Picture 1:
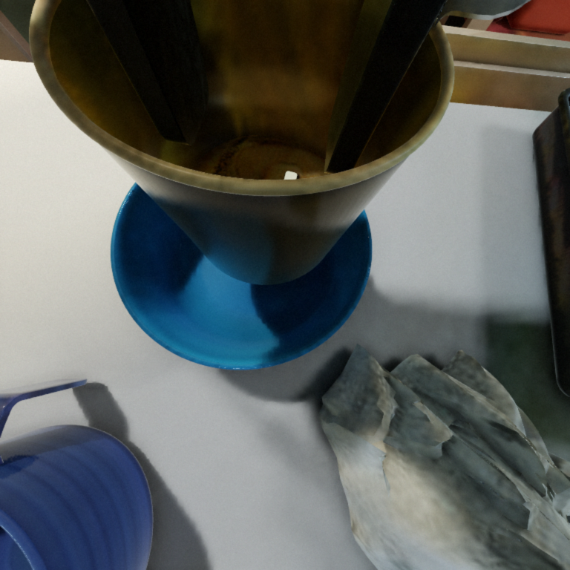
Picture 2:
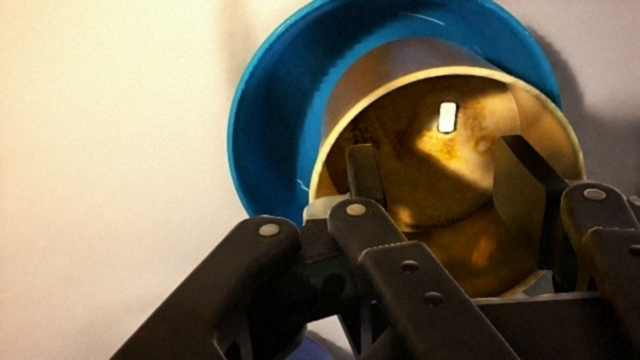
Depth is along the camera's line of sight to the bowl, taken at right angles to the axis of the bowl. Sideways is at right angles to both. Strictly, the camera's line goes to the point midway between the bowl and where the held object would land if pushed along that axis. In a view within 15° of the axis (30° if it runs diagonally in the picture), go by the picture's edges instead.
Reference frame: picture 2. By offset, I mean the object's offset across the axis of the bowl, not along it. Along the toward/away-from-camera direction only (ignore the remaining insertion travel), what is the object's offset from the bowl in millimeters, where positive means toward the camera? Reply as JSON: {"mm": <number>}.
{"mm": 5.6}
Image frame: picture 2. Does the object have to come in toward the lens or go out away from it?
out
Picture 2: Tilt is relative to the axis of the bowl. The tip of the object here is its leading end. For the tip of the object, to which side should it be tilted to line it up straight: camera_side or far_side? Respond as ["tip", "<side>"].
["tip", "camera_side"]
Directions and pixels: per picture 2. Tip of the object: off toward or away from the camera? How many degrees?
Away, 2°
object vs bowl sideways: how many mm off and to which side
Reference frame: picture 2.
9.0 mm, right
